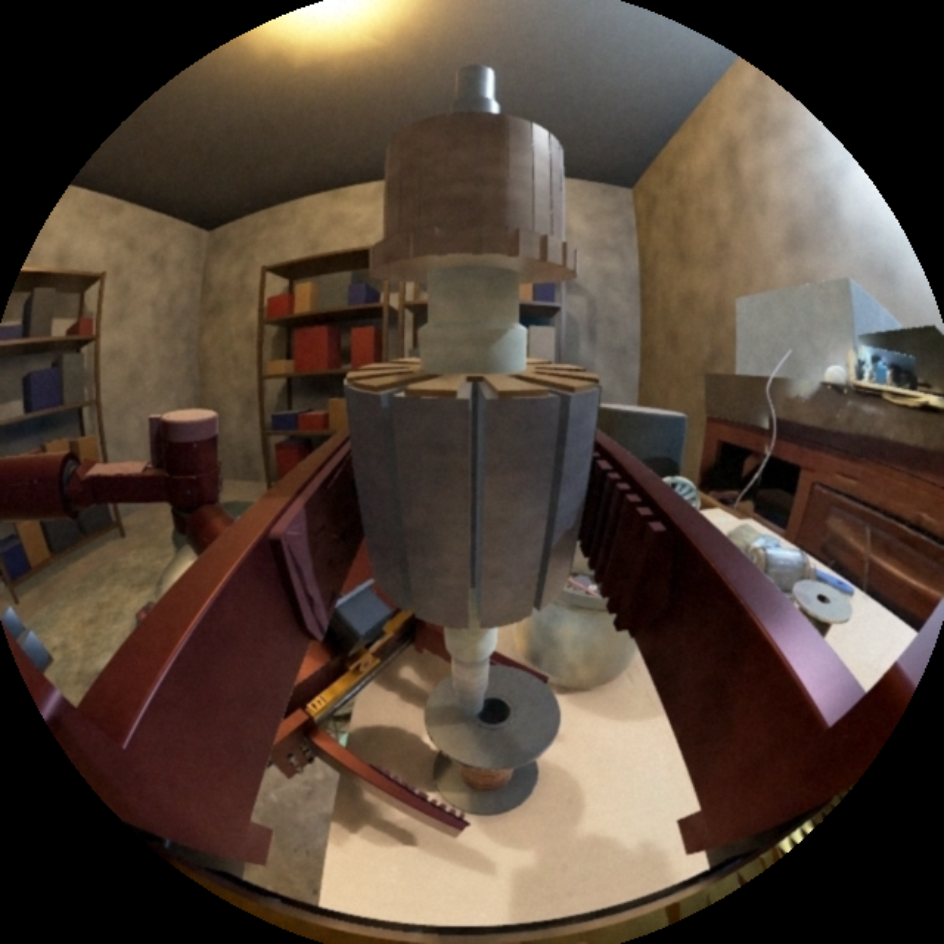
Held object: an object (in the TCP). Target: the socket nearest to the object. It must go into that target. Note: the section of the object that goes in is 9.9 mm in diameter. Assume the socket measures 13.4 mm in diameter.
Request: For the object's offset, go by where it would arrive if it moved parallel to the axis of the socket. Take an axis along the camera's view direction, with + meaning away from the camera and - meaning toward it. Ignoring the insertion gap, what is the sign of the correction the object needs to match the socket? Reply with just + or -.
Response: +
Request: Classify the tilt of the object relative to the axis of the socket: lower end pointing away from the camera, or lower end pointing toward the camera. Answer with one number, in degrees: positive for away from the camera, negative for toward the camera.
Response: 9.7
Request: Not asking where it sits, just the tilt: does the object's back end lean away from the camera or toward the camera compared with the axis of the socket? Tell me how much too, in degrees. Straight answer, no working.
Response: Toward, 9.7°
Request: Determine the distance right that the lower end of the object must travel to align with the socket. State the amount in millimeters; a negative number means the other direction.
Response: 9.1
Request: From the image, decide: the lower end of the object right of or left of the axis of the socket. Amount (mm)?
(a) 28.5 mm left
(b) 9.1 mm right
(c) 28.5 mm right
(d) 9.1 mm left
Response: d
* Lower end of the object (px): (470, 705)
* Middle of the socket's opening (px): (493, 710)
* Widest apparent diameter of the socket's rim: 34 px
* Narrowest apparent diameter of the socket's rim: 26 px
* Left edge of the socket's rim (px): (475, 709)
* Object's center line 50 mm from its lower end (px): (470, 631)
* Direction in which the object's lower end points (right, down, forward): [-0.01, 0.91, 0.42]
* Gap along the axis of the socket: 5.6 mm
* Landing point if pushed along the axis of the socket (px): (469, 713)
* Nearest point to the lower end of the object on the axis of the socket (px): (493, 703)
